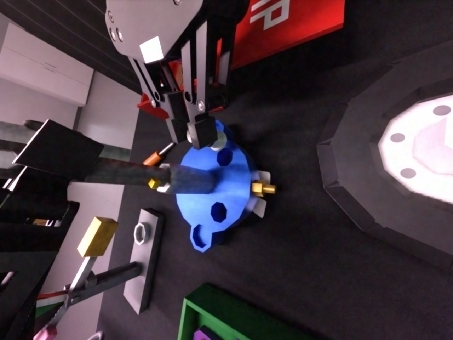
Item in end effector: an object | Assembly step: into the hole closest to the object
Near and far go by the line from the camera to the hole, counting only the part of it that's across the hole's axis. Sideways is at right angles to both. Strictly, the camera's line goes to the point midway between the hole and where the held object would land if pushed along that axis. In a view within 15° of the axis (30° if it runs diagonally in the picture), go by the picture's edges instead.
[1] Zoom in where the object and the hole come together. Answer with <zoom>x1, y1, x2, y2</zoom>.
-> <zoom>180, 90, 280, 190</zoom>
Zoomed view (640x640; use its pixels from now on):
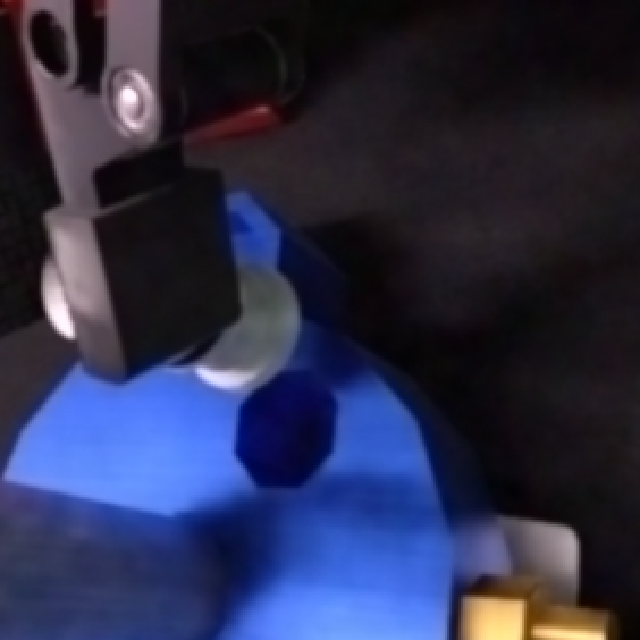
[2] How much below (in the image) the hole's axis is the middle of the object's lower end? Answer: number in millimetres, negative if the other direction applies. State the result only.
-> -11
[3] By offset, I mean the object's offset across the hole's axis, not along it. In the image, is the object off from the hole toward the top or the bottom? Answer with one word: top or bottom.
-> top
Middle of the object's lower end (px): (253, 331)
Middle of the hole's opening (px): (284, 429)
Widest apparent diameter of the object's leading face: 126 px
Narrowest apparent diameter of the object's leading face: 94 px
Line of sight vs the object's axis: 41°
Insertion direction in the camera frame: [0.54, 0.15, 0.83]
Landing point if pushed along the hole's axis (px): (302, 357)
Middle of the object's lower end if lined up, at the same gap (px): (234, 409)
